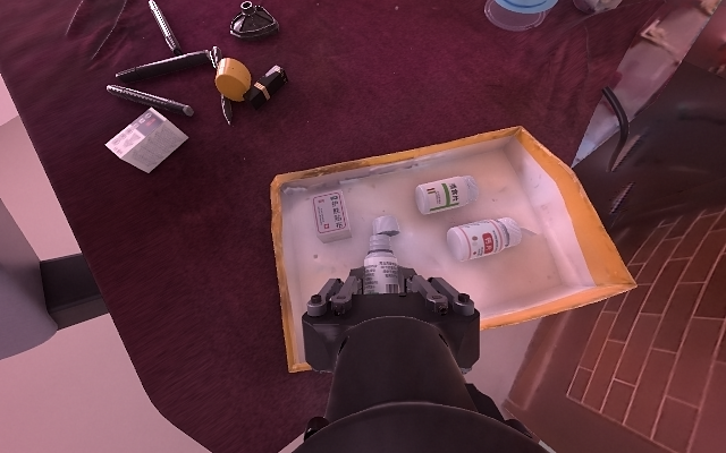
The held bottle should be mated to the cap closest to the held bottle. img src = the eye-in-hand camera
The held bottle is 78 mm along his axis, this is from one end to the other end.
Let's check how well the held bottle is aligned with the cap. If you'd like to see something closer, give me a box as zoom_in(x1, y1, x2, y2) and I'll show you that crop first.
zoom_in(320, 180, 440, 300)
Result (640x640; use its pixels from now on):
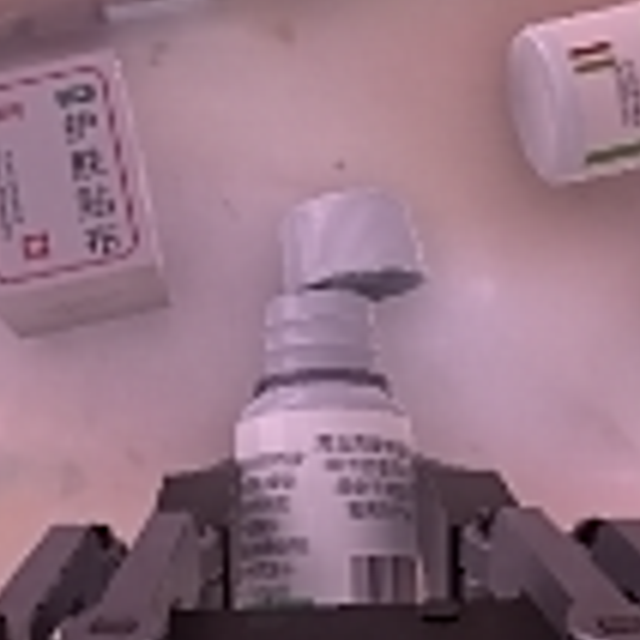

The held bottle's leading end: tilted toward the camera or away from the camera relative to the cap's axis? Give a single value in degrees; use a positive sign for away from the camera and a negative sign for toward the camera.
4

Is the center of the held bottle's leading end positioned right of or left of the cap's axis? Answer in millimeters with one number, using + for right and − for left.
-8.1

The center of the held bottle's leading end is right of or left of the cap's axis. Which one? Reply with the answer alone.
Left

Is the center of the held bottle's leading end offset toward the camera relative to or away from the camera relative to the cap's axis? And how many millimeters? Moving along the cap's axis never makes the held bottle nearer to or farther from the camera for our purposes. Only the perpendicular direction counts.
Unclear from this view: probably between 8.0 mm toward and 13.0 mm away. A closer look or another angle would help.
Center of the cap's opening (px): (357, 289)
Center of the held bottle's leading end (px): (319, 307)
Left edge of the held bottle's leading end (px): (265, 309)
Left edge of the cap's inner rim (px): (294, 299)
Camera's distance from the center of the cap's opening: 23.6 cm
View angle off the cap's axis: 76 deg
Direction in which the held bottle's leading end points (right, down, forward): [-0.01, -0.94, 0.35]
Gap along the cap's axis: 3.1 mm
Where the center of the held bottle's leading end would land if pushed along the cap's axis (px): (316, 292)
